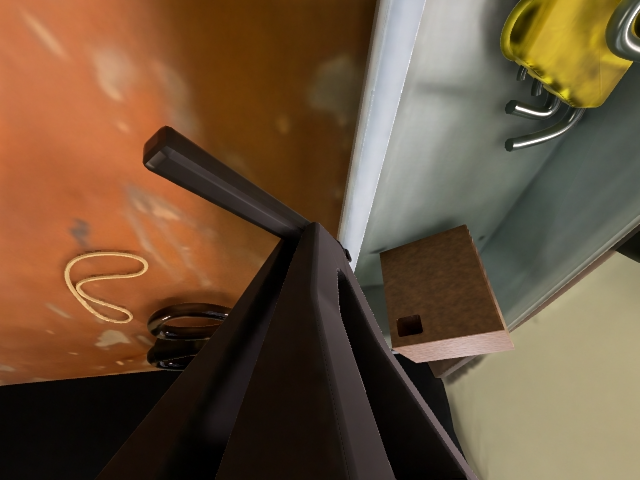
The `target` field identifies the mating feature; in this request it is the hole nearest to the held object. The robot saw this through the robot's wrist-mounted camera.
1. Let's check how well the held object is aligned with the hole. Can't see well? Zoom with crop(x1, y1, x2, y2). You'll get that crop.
crop(220, 160, 460, 400)
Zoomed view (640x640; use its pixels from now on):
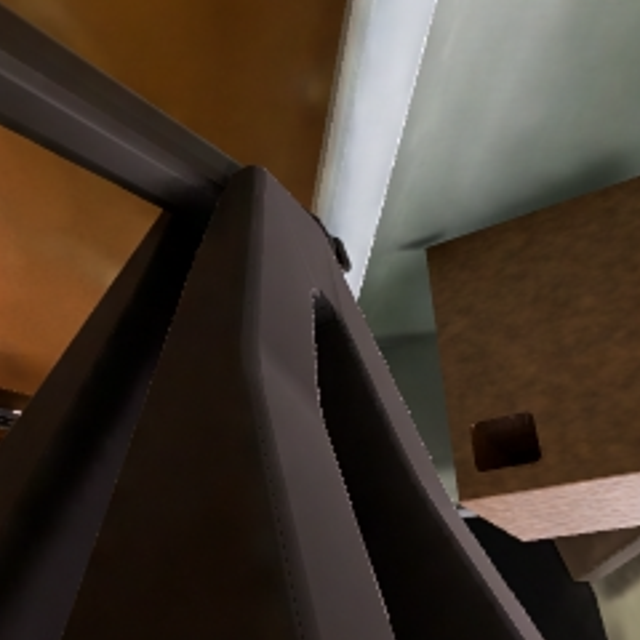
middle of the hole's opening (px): [504, 441]
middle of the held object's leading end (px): [311, 264]
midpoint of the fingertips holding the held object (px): [243, 212]
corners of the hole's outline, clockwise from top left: [468, 423], [532, 410], [542, 461], [476, 473]
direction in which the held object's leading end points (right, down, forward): [0.51, 0.31, 0.80]
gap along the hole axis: 66 mm
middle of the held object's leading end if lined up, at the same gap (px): [315, 293]
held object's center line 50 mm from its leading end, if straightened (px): [14, 18]
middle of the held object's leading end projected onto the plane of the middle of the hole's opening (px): [497, 418]
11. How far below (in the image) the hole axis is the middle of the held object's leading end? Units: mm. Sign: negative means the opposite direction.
-5
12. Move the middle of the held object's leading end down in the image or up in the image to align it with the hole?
down
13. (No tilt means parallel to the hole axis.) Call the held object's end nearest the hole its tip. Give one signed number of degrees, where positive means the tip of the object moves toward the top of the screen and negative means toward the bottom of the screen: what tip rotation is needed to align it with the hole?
-13
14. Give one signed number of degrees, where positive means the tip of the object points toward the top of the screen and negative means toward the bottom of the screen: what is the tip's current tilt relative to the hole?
13
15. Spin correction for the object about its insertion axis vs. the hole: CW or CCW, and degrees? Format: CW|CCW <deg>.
CW 12
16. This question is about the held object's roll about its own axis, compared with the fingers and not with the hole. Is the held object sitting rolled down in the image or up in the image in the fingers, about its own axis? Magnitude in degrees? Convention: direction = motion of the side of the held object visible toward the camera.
up, 7 degrees
